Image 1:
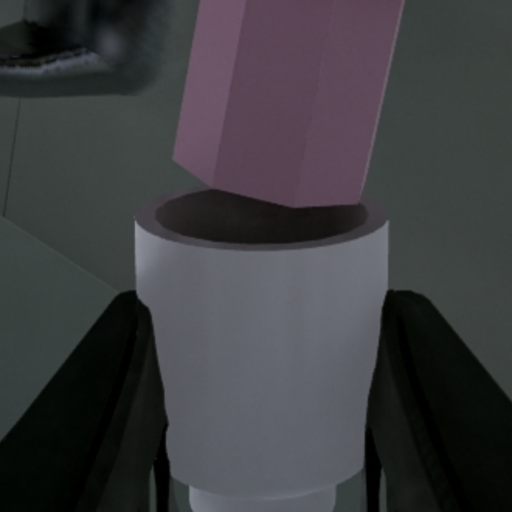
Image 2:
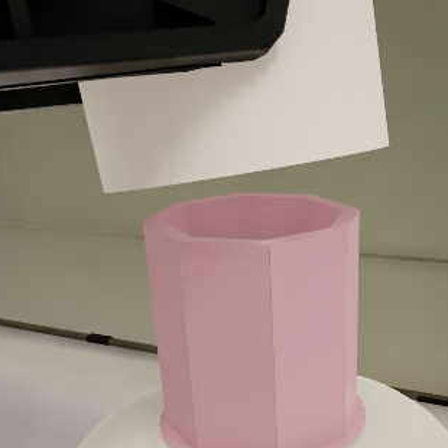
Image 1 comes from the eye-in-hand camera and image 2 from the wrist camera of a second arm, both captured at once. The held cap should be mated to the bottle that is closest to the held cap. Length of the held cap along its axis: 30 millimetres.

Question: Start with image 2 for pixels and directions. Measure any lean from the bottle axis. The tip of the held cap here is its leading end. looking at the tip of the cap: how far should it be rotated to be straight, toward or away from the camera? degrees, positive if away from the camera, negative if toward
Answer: +9°
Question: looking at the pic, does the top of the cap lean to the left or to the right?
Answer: left
